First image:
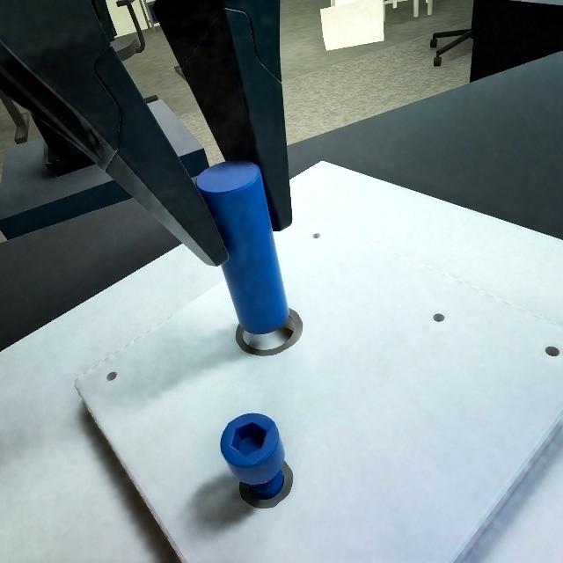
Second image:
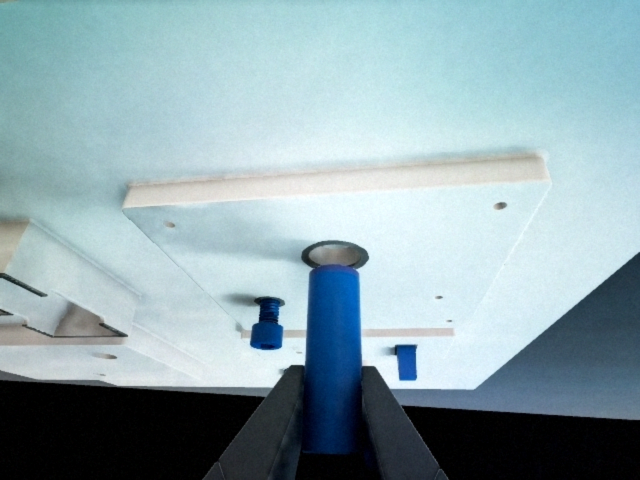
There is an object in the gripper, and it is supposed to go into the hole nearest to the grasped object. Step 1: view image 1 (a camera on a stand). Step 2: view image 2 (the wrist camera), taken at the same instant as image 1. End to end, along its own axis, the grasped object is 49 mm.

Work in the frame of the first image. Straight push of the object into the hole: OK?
Yes. It's lined up and straight, so push it straight in.
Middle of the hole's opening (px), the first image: [268, 329]
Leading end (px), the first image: [264, 315]
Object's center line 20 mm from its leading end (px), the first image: [251, 267]
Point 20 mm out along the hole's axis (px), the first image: [255, 282]
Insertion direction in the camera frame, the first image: [0.18, 0.74, 0.64]
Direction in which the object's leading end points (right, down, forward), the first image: [0.15, 0.73, 0.67]
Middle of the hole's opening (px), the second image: [334, 257]
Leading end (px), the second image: [334, 274]
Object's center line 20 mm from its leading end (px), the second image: [333, 337]
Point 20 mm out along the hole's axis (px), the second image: [333, 316]
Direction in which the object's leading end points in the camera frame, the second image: [0.03, -0.88, 0.48]
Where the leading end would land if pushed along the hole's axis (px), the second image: [334, 257]
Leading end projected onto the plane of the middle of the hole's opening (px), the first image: [267, 328]
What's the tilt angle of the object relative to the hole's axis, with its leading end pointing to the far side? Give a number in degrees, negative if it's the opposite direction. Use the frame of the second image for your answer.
-2
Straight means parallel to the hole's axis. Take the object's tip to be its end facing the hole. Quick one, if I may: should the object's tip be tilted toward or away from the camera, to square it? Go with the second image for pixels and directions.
Away
